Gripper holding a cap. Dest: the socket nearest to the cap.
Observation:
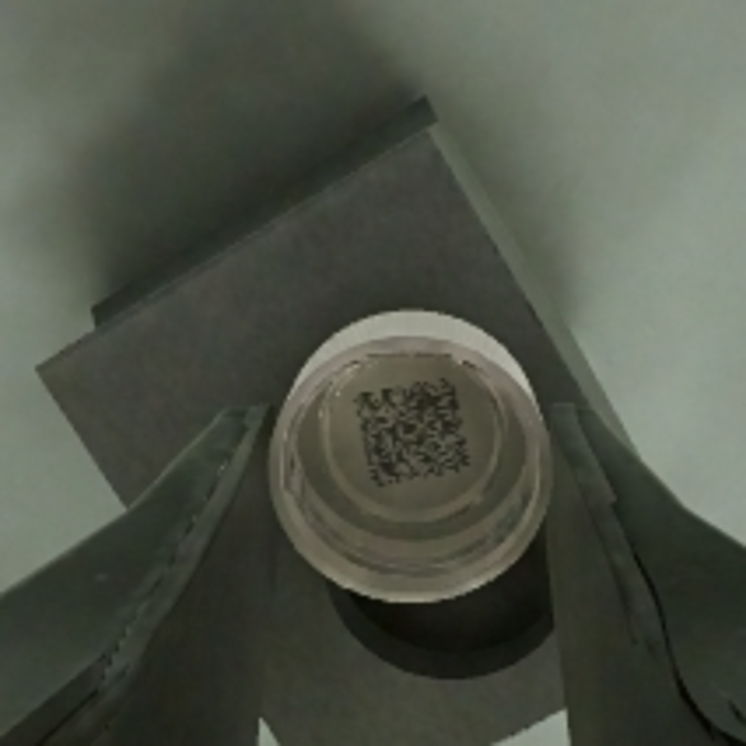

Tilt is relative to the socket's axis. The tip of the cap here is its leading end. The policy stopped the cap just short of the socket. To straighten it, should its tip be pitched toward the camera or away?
Its tip should be pitched away from the camera.

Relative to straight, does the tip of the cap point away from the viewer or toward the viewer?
toward

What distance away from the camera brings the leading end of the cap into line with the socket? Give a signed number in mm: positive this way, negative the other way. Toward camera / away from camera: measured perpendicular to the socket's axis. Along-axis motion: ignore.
+23

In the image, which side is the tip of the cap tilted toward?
Left

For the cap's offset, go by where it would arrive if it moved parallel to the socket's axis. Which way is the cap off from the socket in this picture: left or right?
left

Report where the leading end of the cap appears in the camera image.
[412, 429]

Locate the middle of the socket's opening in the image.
[448, 561]

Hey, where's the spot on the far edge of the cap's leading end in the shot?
[391, 542]

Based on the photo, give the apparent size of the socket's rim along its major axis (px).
254 px

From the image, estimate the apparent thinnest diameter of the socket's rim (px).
238 px

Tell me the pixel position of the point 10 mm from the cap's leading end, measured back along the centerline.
[410, 459]

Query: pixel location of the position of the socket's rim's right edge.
[573, 586]

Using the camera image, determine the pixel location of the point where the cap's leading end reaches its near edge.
[434, 309]

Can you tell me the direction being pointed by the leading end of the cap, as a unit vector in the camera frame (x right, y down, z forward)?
[0.03, -0.26, 0.96]

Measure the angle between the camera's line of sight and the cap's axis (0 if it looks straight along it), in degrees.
20 degrees

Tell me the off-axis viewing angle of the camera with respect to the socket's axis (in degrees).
21 degrees

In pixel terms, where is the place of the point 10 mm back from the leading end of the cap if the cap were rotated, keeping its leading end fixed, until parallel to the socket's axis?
[405, 453]

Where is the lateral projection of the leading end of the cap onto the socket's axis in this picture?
[440, 619]

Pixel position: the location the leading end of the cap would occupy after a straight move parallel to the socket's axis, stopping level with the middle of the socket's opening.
[423, 390]
